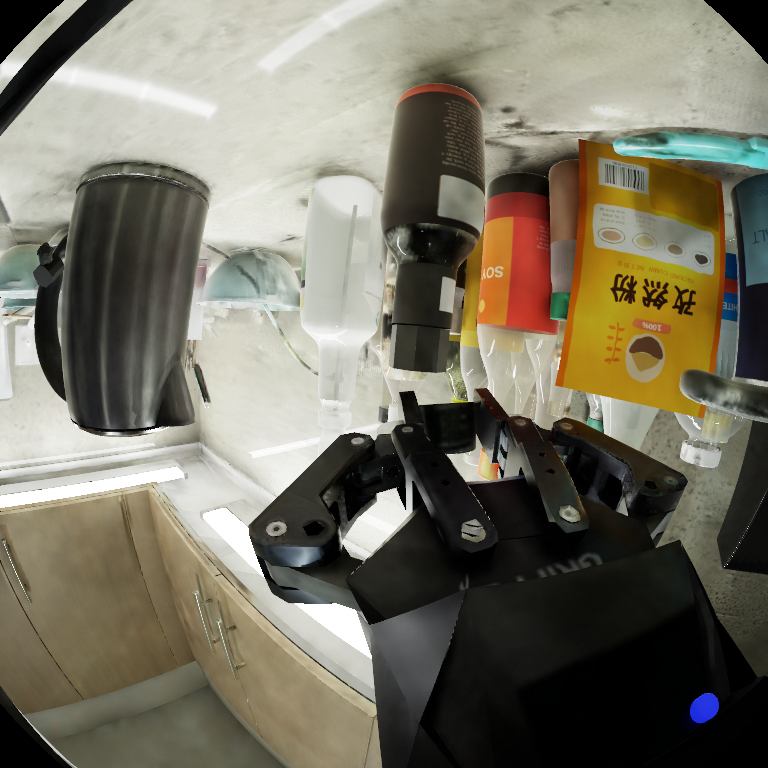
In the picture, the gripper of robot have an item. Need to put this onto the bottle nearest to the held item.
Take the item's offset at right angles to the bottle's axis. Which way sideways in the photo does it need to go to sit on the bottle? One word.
left
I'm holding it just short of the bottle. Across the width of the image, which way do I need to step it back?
To the left.
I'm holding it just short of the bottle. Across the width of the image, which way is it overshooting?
To the right.
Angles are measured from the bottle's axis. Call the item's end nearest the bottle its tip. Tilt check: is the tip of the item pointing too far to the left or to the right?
left
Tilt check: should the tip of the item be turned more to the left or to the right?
right
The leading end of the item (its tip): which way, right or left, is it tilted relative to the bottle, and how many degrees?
Left, 9.6°
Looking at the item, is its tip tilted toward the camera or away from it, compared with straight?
away
